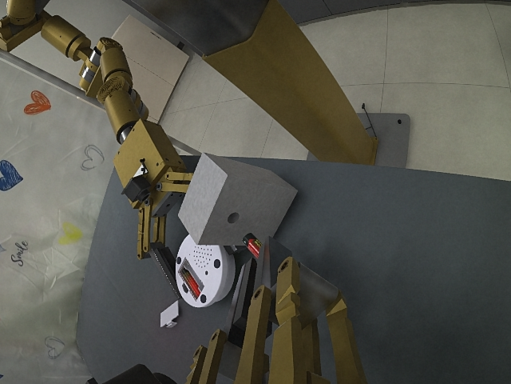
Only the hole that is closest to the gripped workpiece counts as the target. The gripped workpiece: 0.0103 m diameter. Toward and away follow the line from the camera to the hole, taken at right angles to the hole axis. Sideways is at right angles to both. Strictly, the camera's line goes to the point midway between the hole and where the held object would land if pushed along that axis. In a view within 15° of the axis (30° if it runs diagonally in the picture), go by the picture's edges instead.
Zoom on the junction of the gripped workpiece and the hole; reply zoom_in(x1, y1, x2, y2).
zoom_in(210, 170, 310, 270)
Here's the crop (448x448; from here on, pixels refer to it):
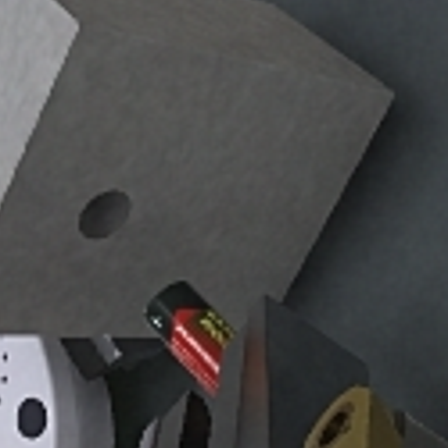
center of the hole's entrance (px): (105, 215)
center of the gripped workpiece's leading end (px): (162, 297)
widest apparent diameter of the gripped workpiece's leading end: 58 px
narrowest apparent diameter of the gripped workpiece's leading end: 24 px
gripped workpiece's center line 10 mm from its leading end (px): (198, 335)
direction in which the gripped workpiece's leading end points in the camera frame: [-0.63, -0.59, 0.50]
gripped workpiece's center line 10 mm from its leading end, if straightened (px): (194, 331)
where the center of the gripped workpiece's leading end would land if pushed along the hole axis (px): (104, 233)
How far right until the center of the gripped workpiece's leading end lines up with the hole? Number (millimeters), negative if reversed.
2
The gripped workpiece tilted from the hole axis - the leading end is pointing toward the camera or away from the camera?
toward
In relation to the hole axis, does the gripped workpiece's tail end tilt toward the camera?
no
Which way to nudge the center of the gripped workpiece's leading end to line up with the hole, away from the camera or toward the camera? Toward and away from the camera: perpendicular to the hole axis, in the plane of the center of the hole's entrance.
toward
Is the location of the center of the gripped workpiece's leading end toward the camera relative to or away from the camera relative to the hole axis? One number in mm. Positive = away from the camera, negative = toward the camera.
4
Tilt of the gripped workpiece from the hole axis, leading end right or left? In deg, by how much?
0 deg
